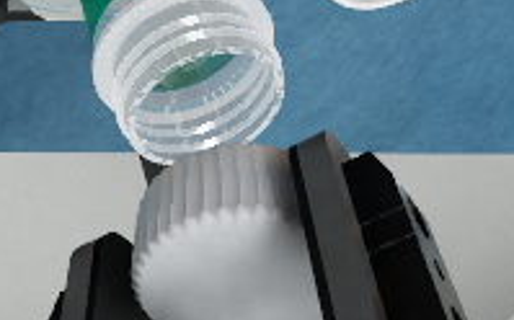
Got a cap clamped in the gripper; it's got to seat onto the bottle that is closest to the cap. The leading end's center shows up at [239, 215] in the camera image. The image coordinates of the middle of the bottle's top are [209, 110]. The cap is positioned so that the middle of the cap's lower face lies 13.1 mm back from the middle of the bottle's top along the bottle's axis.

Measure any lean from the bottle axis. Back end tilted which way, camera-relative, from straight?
Toward the camera.
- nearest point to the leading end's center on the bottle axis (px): [233, 167]

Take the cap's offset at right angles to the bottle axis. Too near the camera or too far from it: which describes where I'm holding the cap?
Too far from it.

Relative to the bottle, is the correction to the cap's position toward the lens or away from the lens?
Toward the lens
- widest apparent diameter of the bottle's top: 166 px
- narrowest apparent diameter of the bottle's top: 104 px
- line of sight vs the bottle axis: 51.6 deg

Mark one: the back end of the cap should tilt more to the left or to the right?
right

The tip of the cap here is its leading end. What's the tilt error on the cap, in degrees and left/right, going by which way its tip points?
15.2° right
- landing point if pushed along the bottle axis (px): [216, 158]
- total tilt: 18.9 deg
